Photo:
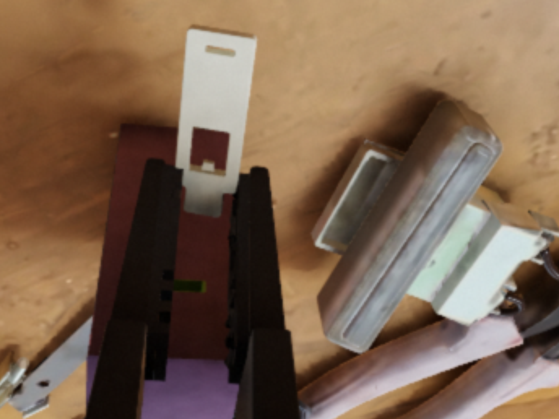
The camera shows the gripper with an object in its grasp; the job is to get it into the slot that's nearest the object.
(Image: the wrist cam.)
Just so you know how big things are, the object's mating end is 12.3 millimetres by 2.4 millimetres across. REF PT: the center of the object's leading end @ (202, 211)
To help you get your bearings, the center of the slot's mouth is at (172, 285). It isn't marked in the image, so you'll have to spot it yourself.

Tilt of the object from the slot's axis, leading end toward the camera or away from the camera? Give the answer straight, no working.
toward
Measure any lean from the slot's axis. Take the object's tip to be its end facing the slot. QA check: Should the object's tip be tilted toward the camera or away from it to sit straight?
The tip should be tilted 8° away from the camera.
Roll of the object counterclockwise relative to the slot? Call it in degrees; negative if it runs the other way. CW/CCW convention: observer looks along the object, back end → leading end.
-11
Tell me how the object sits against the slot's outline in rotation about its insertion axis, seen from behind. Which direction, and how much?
Clockwise, 11 degrees
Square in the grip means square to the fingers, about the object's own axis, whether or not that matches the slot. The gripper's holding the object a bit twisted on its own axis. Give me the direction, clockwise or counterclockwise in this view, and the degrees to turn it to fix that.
Counterclockwise, 9°
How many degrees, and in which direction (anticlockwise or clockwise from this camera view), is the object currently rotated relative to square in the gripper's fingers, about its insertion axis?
9°, clockwise
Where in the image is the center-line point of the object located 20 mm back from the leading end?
(212, 125)
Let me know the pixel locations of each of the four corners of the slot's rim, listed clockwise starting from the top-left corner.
(143, 278), (202, 281), (202, 292), (142, 289)
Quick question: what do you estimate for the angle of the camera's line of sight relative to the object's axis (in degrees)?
54
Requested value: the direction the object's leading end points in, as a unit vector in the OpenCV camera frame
[-0.13, 0.87, 0.47]
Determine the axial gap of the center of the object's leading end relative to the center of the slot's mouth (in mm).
23
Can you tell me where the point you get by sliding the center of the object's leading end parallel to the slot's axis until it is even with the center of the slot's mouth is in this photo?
(192, 285)
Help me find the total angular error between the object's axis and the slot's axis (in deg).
8
